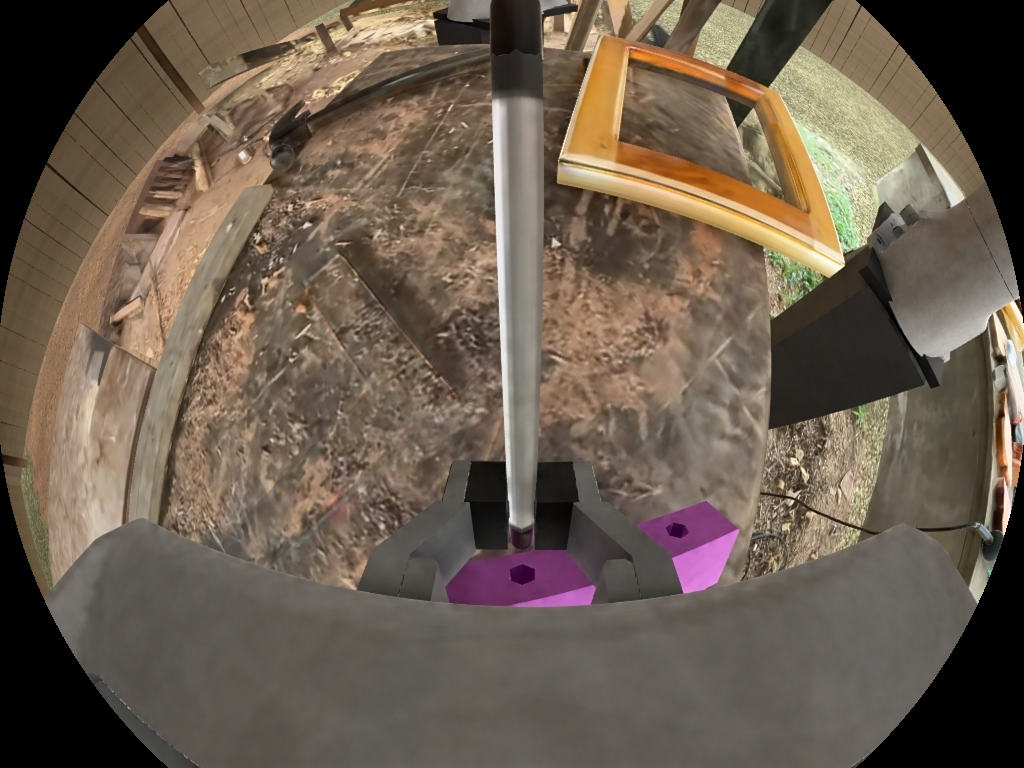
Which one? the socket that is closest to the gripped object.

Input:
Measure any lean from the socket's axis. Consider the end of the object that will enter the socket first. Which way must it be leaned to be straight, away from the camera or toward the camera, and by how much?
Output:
Toward the camera, 17°

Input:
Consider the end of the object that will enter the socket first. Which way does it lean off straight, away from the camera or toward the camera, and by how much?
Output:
Away from the camera, 17°

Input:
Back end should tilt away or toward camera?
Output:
away
